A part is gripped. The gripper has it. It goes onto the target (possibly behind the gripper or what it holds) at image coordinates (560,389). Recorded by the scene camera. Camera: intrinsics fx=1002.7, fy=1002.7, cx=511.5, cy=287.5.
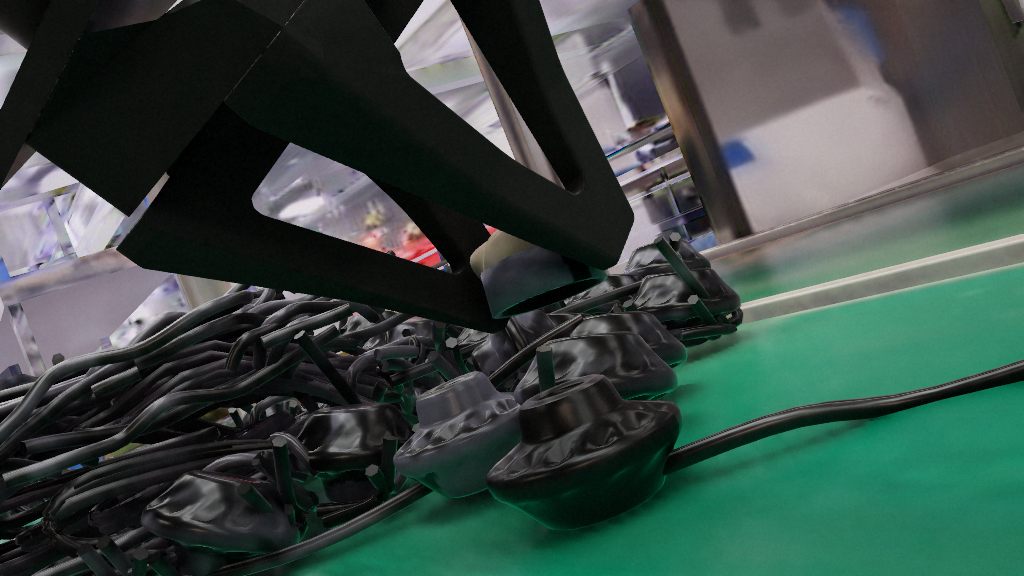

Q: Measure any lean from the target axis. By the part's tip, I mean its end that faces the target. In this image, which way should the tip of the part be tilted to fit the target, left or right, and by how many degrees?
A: Right, 2 degrees

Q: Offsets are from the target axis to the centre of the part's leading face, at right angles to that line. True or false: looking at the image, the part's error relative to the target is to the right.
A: True

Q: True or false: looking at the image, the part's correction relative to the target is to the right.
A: False

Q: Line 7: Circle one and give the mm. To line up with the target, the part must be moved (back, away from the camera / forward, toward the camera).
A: Forward, toward the camera, 7.3 mm

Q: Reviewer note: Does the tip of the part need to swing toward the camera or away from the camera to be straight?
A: The tip needs to swing 9° away from the camera.
